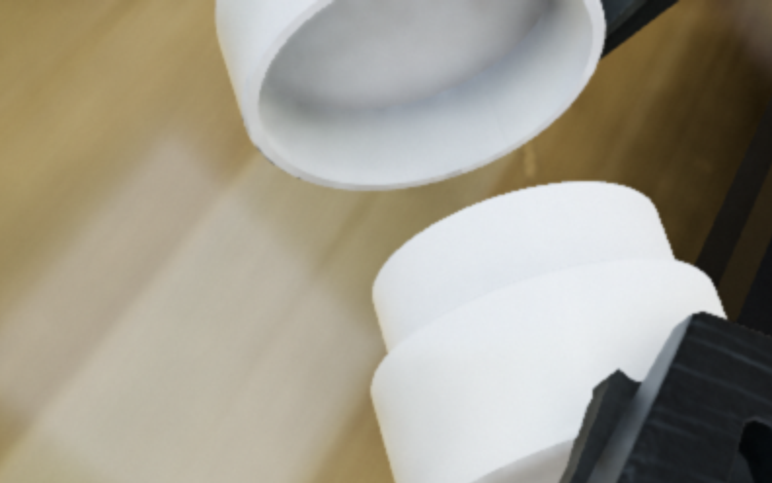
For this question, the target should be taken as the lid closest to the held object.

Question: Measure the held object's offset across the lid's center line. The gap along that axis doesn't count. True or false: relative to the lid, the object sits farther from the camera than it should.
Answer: True
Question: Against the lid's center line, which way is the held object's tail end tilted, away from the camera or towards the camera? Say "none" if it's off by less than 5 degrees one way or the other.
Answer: none
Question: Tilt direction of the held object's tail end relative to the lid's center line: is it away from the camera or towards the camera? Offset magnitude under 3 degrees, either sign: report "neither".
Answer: neither
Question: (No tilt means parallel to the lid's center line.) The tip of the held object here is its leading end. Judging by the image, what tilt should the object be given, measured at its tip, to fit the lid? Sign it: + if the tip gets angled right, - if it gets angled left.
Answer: -2°
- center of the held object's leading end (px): (518, 263)
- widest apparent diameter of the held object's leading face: 296 px
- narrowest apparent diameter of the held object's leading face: 126 px
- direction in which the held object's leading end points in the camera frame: [-0.31, -0.90, 0.31]
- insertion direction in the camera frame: [-0.35, -0.88, 0.33]
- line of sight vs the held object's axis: 65 degrees
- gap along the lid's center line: 12.7 mm
